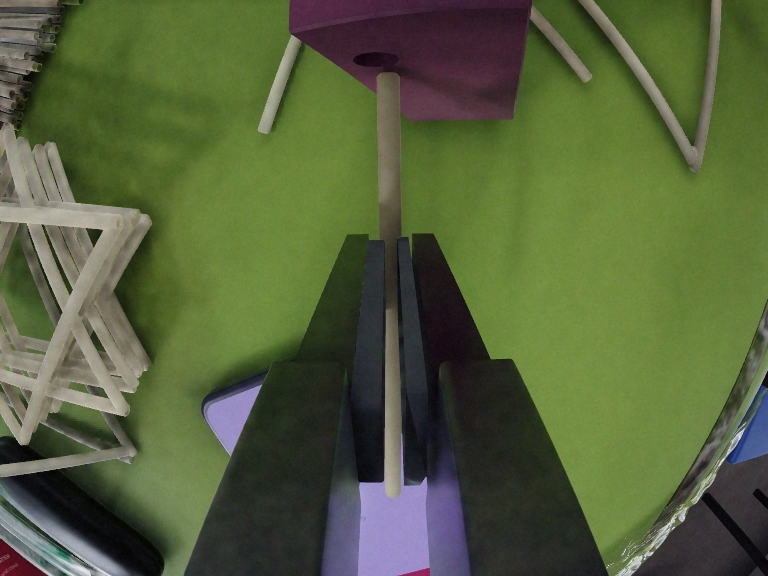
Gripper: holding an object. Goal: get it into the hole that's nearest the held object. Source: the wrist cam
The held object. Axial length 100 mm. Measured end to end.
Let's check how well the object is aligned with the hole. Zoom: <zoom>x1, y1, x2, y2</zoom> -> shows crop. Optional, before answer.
<zoom>270, 0, 490, 220</zoom>
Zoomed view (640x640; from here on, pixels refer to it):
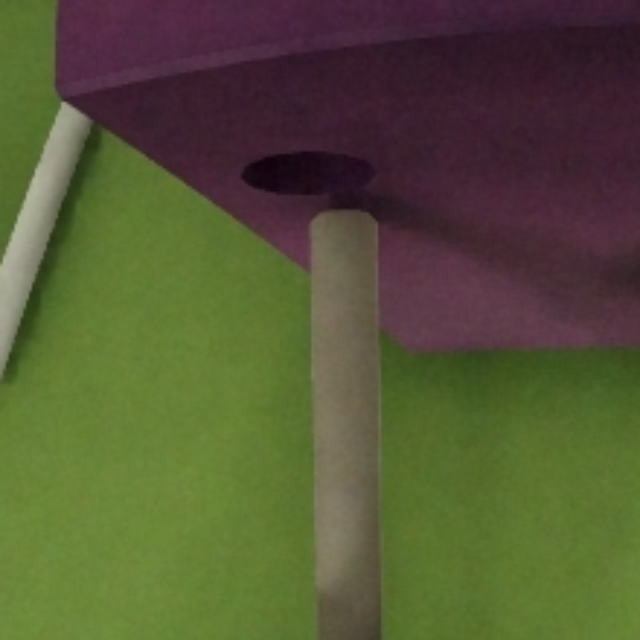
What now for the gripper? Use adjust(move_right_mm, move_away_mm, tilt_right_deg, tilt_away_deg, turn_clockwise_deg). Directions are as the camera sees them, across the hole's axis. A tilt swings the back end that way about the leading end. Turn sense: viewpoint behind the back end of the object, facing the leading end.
adjust(-2.1, -4.7, 0, -5, 0)
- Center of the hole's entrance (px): x=308, y=174
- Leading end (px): x=343, y=215
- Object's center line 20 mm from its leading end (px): x=348, y=522
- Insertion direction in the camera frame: [-0.02, -0.97, -0.23]
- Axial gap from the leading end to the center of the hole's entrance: 1 mm
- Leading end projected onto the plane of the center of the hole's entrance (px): x=342, y=197
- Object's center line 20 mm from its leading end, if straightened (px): x=349, y=523
